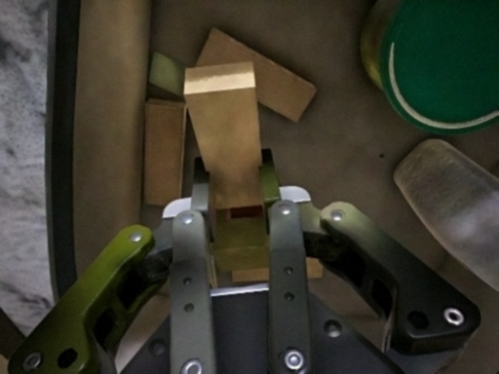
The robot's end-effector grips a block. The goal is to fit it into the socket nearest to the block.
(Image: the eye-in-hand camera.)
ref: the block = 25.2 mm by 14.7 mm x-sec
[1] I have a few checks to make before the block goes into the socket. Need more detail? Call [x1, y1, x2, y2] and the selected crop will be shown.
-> [100, 60, 370, 330]
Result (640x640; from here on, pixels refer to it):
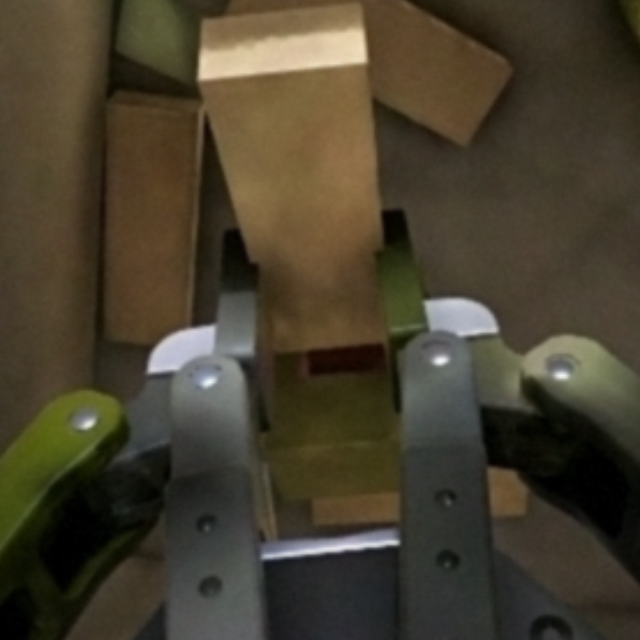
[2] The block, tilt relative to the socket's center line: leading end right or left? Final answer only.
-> Right
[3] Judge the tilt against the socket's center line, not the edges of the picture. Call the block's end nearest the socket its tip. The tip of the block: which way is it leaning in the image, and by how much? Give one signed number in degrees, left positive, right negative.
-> -2°
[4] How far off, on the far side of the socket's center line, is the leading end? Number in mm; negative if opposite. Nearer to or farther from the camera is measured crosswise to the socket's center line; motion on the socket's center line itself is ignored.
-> -6
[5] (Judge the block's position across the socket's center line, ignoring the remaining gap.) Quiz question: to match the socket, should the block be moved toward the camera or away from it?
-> Away from it
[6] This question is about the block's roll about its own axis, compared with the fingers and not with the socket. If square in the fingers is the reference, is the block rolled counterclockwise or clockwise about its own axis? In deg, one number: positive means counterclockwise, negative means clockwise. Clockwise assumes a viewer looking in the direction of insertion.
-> -1
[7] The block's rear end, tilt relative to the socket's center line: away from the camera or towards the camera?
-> Away
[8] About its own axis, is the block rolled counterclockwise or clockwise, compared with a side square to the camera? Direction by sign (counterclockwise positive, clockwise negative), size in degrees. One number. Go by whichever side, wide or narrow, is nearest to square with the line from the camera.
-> -6
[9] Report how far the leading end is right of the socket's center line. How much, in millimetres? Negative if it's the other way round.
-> -4
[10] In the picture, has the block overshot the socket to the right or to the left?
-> It has overshot to the left.
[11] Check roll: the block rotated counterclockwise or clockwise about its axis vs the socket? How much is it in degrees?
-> 0 deg
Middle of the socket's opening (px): (352, 343)
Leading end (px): (332, 320)
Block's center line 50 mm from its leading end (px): (303, 159)
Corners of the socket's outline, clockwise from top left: (299, 321), (401, 312), (407, 367), (302, 376)
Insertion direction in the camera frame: [0.04, 0.48, 0.87]
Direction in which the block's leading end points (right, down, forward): [0.08, 0.58, 0.81]
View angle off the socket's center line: 26 deg
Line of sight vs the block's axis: 35 deg
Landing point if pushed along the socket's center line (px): (338, 367)
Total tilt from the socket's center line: 7 deg
